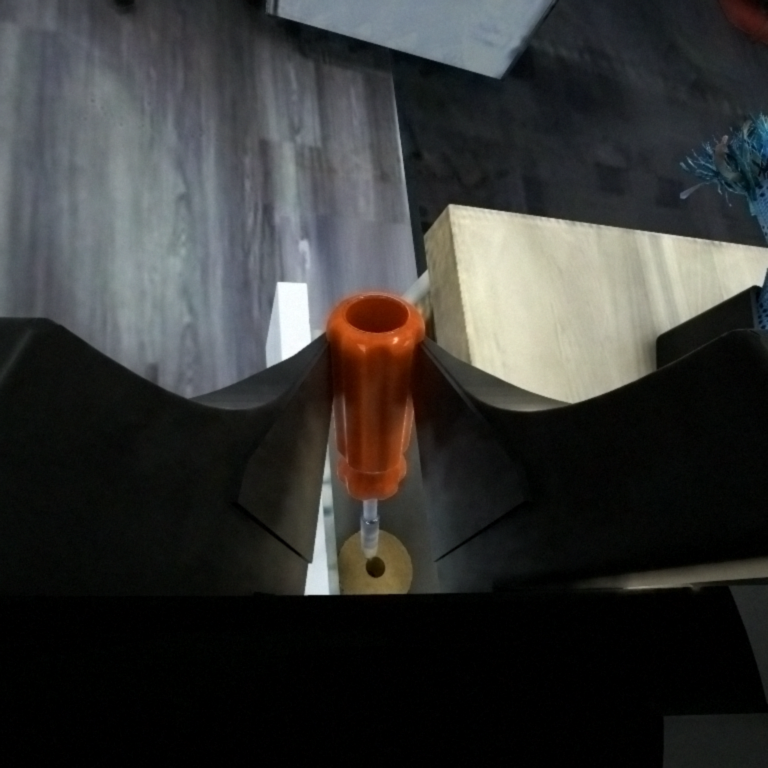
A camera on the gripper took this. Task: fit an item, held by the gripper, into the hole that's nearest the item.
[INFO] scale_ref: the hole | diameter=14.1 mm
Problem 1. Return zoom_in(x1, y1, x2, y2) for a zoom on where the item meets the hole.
zoom_in(290, 520, 390, 620)
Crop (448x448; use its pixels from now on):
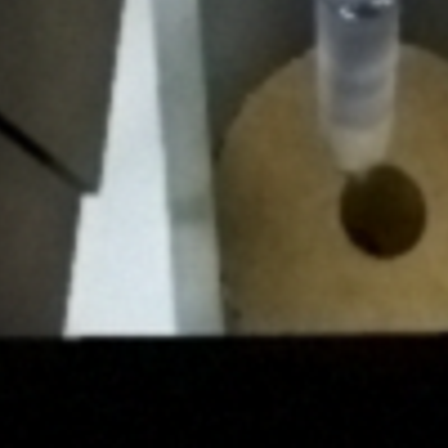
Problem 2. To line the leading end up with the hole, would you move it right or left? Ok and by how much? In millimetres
right, 10.5 mm
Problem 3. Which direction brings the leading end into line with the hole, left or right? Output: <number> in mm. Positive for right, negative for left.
10.5
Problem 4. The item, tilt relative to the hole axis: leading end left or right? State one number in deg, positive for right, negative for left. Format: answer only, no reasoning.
12
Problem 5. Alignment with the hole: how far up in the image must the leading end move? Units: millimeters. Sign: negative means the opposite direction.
4.4
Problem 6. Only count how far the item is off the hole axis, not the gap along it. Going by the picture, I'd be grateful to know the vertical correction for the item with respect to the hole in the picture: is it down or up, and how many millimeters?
Up, 4.4 mm
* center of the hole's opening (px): [383, 210]
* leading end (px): [353, 171]
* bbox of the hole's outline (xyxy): [339, 164, 426, 258]
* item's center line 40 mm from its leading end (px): [356, 53]
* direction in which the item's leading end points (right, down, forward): [-0.04, 0.70, 0.72]
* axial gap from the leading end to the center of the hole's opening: 26.6 mm
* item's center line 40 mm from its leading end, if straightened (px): [422, 55]
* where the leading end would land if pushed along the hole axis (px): [316, 234]
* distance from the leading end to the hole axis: 11.4 mm
